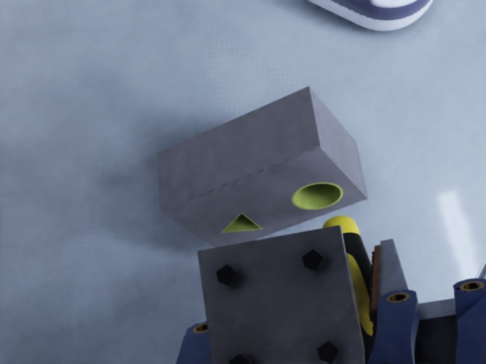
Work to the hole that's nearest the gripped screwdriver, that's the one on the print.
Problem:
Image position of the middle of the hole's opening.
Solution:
[317, 196]
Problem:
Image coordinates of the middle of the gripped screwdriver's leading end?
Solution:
[336, 220]
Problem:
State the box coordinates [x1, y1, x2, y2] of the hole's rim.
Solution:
[293, 183, 340, 208]
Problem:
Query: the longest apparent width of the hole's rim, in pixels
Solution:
47 px
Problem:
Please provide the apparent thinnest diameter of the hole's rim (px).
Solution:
24 px
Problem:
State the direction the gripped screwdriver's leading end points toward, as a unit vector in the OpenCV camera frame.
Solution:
[-0.16, -0.81, 0.56]
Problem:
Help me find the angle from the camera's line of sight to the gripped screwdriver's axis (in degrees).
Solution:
61°
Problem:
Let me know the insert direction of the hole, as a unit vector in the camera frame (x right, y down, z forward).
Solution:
[-0.10, -0.84, 0.54]
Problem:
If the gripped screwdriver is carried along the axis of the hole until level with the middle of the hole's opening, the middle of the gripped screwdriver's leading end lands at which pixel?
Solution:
[332, 200]
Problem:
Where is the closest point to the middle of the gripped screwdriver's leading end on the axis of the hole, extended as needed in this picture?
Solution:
[321, 217]
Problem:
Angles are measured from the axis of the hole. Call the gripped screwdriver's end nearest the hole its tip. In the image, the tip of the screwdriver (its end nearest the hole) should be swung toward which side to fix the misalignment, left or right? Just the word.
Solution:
right
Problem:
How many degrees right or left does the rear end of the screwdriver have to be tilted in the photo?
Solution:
4° left.
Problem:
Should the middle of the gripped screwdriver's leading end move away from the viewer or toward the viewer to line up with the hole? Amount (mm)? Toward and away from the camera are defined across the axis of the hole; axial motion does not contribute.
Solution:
Toward, 4.6 mm
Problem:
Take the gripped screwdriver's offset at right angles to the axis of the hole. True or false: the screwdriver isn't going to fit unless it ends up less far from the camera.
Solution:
True
